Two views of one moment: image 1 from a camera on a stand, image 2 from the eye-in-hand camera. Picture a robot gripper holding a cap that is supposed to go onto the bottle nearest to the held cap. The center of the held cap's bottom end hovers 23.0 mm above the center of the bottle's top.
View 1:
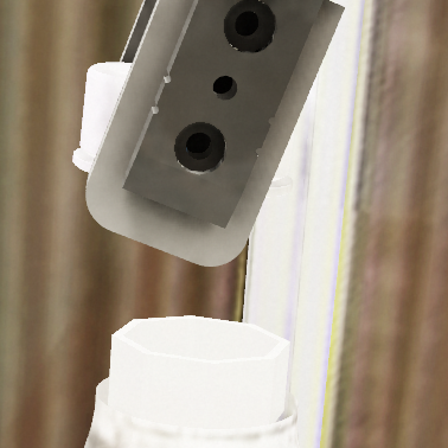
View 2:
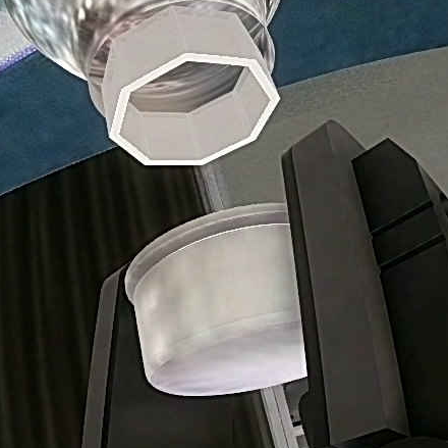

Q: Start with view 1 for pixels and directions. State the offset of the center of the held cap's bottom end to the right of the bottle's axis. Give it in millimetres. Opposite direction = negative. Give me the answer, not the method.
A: -4.5
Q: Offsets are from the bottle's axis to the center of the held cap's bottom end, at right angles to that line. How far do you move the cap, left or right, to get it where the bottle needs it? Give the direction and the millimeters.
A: 4.5 mm right
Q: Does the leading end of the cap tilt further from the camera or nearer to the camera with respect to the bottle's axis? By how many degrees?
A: 1 degree nearer
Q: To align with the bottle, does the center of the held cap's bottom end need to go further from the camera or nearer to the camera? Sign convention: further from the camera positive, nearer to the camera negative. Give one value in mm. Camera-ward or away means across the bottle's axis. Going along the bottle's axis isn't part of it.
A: -2.5
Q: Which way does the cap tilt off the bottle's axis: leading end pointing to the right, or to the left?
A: Left
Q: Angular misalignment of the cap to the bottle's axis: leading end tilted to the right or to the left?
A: Left
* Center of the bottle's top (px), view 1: [202, 337]
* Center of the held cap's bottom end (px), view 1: [182, 175]
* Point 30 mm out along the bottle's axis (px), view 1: [218, 131]
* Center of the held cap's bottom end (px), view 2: [241, 267]
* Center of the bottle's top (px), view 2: [195, 116]
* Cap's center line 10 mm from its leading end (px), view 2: [257, 336]
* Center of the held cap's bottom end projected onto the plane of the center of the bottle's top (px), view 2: [202, 136]
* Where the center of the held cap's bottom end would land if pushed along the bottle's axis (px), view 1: [171, 331]
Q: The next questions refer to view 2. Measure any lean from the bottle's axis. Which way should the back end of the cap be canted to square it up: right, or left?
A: It should be canted right.
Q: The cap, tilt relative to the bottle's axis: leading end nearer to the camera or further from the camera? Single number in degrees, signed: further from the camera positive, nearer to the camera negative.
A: 2
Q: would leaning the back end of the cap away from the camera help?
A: yes
